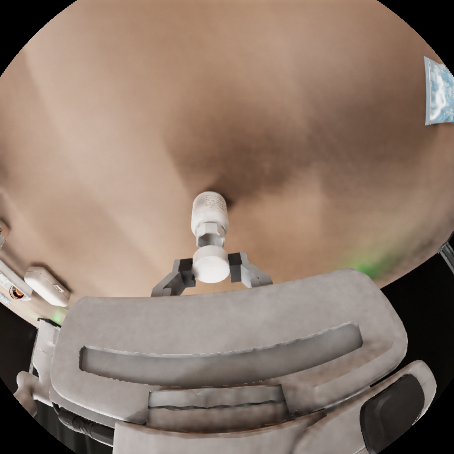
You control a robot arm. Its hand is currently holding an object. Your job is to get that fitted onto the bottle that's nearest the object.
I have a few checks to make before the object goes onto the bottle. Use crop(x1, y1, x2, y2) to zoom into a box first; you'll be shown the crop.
crop(170, 210, 270, 310)
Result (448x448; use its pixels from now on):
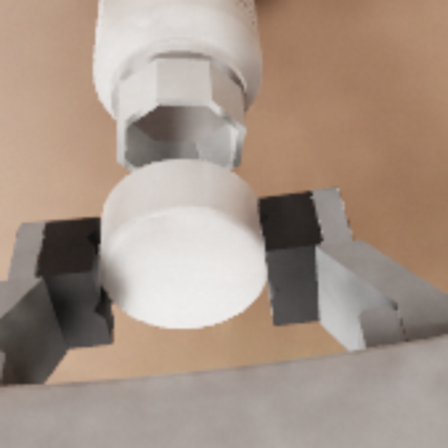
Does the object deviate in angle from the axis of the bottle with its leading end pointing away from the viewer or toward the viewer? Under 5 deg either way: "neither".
Away
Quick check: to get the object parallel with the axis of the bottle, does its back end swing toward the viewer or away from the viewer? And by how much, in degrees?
Away, 10 deg
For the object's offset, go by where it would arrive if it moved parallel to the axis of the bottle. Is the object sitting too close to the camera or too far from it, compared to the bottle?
Too far
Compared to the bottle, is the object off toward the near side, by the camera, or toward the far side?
Toward the far side, 13.3 mm.
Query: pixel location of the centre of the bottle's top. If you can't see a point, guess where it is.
(180, 145)
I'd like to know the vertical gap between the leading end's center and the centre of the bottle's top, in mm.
6.5 mm
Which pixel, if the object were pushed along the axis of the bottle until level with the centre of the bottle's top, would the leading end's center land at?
(181, 194)
